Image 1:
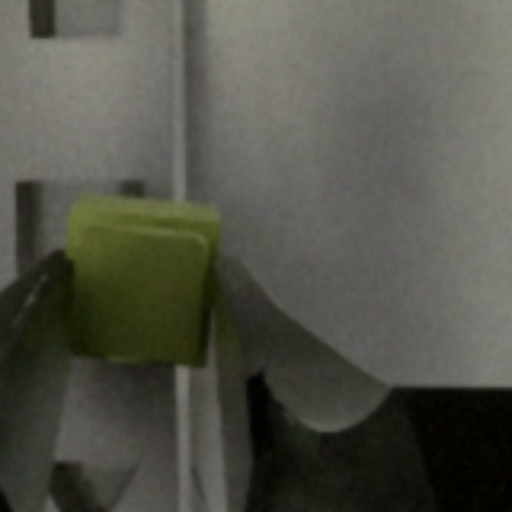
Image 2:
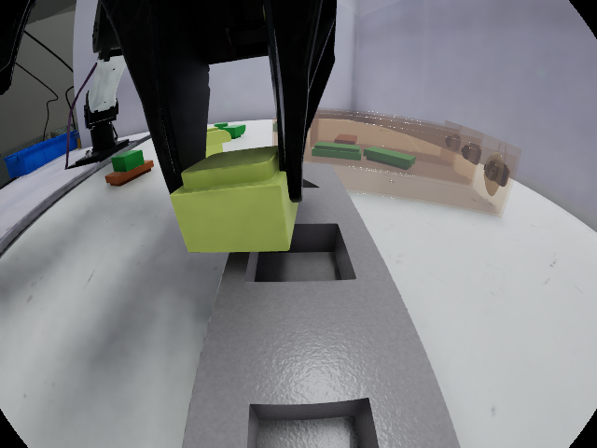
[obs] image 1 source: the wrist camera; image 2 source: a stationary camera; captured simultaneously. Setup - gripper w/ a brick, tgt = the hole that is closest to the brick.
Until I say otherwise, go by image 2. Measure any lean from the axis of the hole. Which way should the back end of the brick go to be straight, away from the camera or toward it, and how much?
Toward the camera, 3 degrees.

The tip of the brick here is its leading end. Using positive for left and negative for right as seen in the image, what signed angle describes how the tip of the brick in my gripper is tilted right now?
-6°

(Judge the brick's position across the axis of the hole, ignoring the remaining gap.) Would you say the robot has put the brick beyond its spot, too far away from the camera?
Yes

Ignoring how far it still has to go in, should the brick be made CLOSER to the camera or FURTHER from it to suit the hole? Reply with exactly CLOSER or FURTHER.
CLOSER

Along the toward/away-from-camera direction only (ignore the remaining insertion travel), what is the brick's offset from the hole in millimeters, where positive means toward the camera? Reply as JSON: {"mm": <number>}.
{"mm": -5}

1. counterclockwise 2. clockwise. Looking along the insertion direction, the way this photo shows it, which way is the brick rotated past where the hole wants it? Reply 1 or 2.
2

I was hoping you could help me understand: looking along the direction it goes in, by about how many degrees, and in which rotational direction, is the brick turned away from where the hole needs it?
7° clockwise

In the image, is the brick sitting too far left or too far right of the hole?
Left

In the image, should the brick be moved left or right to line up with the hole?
Right

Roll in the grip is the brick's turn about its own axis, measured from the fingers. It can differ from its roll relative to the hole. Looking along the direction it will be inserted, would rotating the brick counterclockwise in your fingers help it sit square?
Yes

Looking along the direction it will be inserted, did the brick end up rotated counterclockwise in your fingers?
No

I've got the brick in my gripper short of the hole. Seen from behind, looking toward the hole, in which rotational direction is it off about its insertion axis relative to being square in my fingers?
Clockwise
